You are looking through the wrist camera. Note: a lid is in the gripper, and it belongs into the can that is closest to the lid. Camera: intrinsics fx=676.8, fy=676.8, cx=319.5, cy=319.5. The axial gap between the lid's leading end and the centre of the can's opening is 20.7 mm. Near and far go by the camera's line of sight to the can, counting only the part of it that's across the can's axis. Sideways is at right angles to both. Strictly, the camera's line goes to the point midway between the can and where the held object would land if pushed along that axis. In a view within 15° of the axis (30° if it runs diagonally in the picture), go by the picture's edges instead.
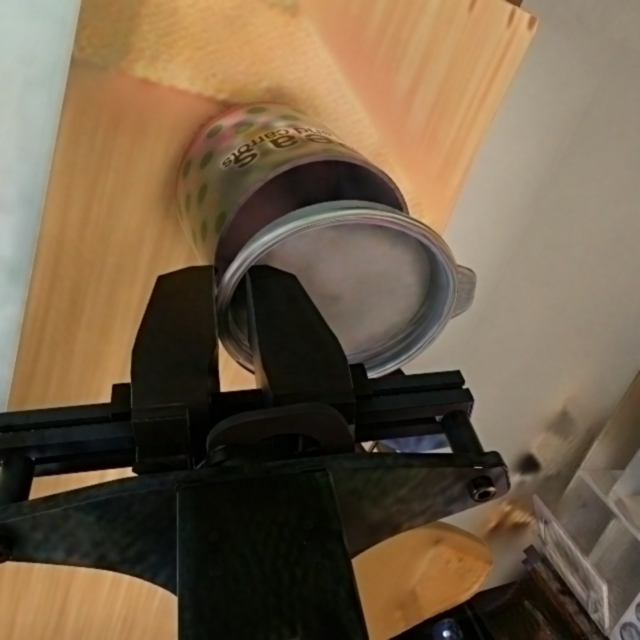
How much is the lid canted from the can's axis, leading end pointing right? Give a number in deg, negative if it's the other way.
17

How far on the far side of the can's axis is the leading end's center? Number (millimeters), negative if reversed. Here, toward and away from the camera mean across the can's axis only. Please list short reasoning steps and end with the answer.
Leading end at (333, 288), can at (317, 257)
Gap along the axis ≈ 20.7 mm
Pushed straight in, it lands at (306, 254)
Its miss has a component of 9.2 px toward the camera
Scale that way ≈ 2.78 px/mm
Offset = 9.2 / 2.78 = 3.3 mm
Final answer: -3.3

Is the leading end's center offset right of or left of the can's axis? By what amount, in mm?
left, 1.9 mm

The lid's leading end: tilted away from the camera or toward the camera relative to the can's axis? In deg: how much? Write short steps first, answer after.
Leading end at (333, 288)
10 mm back along its center line: (340, 314)
If it were straight, that would be at (348, 306)
The difference has a component of 1.9 px away from the camera
At about 2.94 px/mm, that's 1.9 / 2.94 = 0.6 mm
Its rear end leans asin(0.6 / 10) = 3° that way, so its leading end points toward the camera
Final answer: toward, 3°

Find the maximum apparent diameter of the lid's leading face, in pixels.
217 px

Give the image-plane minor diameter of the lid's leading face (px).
154 px

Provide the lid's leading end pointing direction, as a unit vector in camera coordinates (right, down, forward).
[-0.16, -0.72, 0.68]
